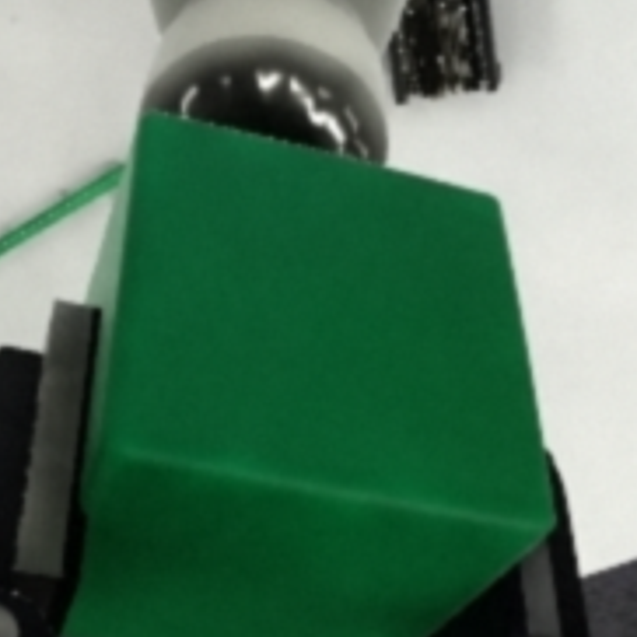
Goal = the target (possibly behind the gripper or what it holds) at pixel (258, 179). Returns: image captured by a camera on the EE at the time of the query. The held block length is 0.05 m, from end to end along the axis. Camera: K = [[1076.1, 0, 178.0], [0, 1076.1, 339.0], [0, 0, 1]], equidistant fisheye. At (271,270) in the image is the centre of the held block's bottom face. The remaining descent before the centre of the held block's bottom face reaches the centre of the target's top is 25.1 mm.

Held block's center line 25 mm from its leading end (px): (271,416)
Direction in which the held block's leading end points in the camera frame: [0.05, -0.79, 0.61]
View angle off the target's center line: 37.5°
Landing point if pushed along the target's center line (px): (279,165)
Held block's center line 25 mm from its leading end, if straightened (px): (260,403)

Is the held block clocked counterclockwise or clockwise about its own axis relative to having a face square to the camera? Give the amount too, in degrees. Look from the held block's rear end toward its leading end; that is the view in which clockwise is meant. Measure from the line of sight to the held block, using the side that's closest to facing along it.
18.1° clockwise

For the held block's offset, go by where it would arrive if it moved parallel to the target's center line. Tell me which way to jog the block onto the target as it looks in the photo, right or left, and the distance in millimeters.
Left, 3.1 millimeters

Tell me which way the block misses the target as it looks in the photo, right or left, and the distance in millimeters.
Right, 3.1 millimeters

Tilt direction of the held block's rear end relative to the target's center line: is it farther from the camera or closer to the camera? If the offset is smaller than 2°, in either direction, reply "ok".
Farther

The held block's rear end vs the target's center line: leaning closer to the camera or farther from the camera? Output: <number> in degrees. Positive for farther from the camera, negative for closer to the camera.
6.0

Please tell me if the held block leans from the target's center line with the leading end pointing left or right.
Left

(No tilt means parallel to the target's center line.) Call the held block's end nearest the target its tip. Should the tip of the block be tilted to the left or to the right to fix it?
The tip should be tilted to the right.

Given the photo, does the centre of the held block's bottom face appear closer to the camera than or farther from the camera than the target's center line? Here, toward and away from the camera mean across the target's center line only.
Closer

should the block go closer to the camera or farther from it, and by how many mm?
farther from the camera, 3.3 mm
